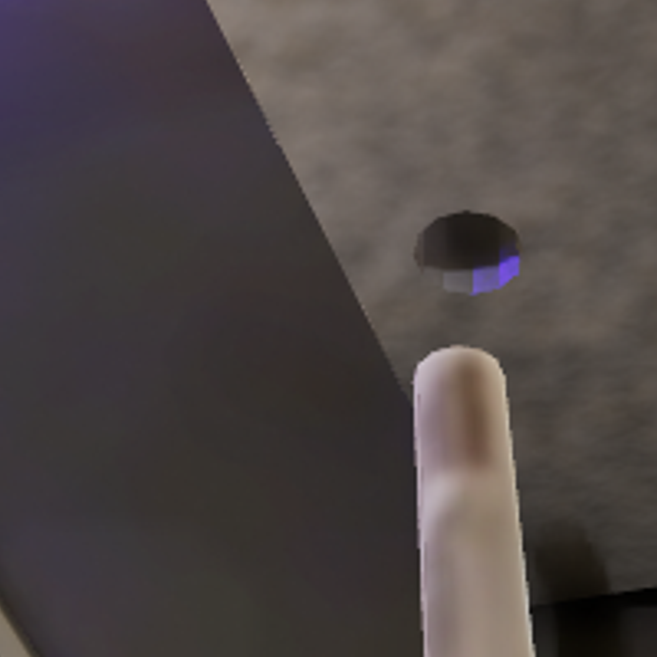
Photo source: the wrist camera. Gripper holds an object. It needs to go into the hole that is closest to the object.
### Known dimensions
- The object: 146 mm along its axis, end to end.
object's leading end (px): (458, 378)
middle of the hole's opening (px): (468, 253)
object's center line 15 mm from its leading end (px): (468, 511)
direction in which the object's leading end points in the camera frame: [0.03, -0.64, 0.76]
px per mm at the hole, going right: 10.3
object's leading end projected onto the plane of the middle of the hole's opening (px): (461, 253)
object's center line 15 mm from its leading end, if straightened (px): (455, 512)

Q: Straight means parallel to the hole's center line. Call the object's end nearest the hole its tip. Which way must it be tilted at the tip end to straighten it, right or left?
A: right
